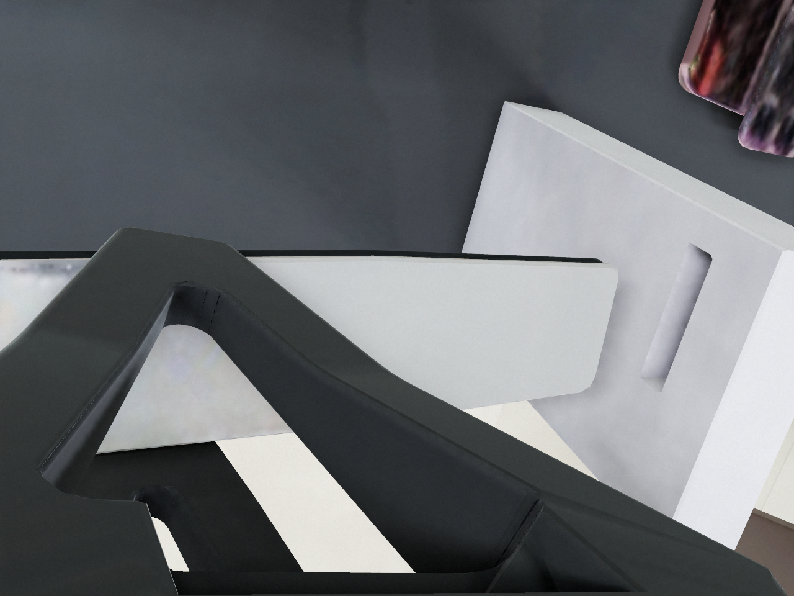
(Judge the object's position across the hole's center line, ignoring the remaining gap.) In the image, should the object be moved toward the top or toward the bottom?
Top

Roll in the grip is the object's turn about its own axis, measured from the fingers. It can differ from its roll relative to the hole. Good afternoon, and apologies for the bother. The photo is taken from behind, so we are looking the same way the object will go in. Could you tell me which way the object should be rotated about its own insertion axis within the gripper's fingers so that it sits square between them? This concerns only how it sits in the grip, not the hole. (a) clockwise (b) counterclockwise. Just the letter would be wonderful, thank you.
a

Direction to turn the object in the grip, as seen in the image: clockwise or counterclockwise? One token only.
clockwise

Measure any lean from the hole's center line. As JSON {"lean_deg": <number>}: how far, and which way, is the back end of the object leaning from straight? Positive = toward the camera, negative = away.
{"lean_deg": 13}

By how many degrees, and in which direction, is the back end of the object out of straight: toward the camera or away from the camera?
13°, toward the camera

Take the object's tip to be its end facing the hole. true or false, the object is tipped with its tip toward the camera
false

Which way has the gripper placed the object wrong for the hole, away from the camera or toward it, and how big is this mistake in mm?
Away from the camera, 2 mm.

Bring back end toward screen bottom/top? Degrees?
Toward screen top, 5°

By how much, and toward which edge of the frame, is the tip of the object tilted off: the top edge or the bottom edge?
5° toward the top edge

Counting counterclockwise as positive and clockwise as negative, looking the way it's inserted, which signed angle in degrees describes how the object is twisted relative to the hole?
5°

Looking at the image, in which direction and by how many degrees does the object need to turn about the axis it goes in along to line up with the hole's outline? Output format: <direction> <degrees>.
clockwise 5

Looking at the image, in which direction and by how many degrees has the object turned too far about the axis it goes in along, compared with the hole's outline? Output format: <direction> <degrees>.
counterclockwise 5
